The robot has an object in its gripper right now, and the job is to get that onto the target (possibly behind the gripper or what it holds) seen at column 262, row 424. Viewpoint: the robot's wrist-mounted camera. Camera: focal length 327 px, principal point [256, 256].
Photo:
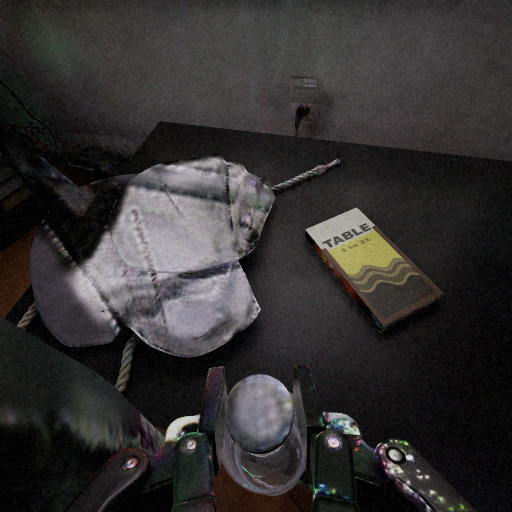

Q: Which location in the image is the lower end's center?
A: [259, 413]

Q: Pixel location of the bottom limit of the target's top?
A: [262, 462]

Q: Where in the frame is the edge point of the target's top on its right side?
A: [295, 423]

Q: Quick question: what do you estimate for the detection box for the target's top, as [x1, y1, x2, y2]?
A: [230, 390, 294, 462]

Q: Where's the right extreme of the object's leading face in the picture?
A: [293, 413]

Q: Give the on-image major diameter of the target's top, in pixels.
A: 71 px

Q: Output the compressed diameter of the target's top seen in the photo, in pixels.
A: 63 px

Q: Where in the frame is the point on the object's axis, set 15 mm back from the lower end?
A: [258, 411]

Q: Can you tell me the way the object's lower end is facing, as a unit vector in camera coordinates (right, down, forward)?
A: [0.02, 0.49, 0.87]

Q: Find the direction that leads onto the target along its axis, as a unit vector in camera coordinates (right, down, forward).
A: [0.08, 0.61, 0.79]

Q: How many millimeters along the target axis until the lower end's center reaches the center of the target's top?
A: Can't tell exactly from nearly end-on: probably 21 to 44 mm. A side view would help.

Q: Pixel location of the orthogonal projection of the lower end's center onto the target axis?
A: [257, 406]

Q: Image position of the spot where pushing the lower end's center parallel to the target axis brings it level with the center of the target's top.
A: [264, 430]

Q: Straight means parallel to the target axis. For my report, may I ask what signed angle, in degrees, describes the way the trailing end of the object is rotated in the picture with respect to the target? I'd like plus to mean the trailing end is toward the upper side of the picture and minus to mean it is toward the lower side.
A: -8.1°

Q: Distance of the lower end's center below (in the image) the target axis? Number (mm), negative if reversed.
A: 3.1

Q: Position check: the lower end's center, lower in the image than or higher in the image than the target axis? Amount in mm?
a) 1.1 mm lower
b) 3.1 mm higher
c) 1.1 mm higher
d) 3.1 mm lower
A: d
